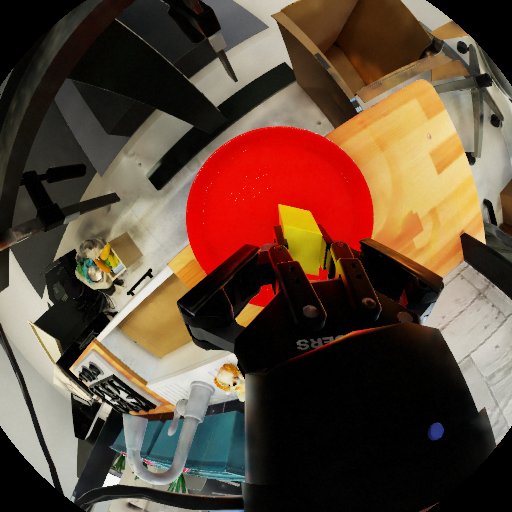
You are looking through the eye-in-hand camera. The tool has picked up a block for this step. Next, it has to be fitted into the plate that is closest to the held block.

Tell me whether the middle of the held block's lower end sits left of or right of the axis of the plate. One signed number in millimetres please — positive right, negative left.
12.5

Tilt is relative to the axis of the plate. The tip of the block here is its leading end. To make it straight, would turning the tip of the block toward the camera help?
No

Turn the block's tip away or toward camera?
away

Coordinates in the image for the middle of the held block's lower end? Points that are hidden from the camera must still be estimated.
(295,227)

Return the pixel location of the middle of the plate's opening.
(280,227)

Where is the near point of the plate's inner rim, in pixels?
(255,131)

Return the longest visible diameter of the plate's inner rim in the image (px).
184

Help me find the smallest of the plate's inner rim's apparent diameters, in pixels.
177

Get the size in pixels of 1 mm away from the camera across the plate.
1.1

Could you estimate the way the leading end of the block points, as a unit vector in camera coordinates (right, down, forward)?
[0.00, -0.59, 0.80]

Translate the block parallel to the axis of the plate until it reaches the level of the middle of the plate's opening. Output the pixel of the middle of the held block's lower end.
(294,225)

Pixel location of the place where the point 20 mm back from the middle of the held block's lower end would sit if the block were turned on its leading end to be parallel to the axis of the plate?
(297,234)

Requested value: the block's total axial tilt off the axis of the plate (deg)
14
